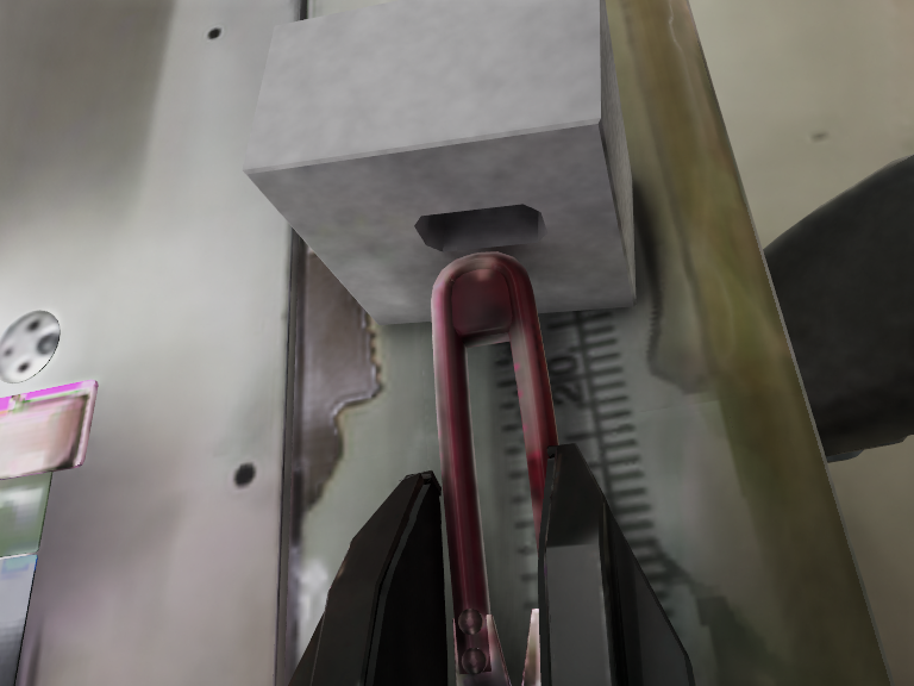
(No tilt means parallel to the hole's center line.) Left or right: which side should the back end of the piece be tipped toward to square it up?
Left

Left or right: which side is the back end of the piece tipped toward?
Right

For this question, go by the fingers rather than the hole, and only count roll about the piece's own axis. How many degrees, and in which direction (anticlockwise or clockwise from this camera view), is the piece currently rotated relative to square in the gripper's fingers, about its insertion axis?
6°, clockwise

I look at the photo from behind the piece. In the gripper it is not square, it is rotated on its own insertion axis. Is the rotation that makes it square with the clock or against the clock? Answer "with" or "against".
against

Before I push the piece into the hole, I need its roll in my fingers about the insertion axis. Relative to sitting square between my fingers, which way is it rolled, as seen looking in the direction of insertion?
Clockwise

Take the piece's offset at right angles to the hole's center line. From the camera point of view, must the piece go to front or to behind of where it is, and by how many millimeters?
To front, 6.3 mm

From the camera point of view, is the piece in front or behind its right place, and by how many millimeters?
Behind, 6.3 mm

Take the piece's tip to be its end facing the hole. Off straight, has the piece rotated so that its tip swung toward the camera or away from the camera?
Toward the camera

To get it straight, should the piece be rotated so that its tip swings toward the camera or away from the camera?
Away from the camera

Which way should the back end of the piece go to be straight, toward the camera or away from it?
Toward the camera, by 3°.

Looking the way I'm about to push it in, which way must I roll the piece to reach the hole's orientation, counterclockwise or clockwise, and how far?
Counterclockwise, 5°.

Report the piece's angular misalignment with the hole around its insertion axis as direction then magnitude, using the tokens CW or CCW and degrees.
CW 5
